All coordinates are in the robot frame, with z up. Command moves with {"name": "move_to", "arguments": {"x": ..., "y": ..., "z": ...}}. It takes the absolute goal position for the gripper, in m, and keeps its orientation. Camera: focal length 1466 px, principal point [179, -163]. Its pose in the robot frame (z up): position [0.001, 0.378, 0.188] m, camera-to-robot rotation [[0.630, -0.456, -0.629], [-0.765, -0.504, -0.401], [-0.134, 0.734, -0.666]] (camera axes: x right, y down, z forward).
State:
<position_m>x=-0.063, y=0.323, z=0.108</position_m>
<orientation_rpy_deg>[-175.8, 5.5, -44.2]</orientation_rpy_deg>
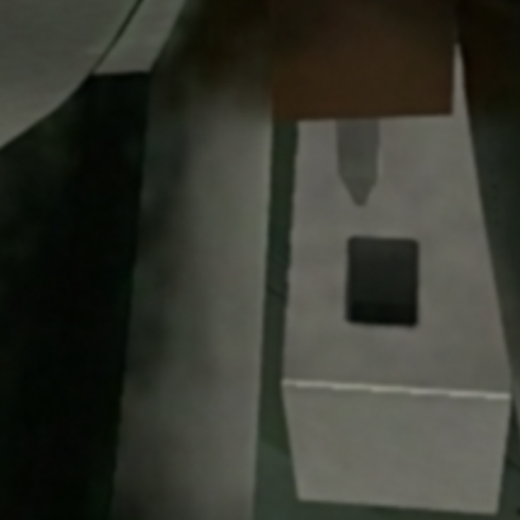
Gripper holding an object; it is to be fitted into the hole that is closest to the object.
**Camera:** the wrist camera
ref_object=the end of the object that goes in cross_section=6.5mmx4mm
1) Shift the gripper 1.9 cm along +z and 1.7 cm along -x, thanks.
{"name": "move_to", "arguments": {"x": -0.080, "y": 0.323, "z": 0.127}}

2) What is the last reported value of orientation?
[-175.8, 5.5, -44.2]

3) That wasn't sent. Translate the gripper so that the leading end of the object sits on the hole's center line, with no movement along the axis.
{"name": "move_to", "arguments": {"x": -0.062, "y": 0.322, "z": 0.102}}
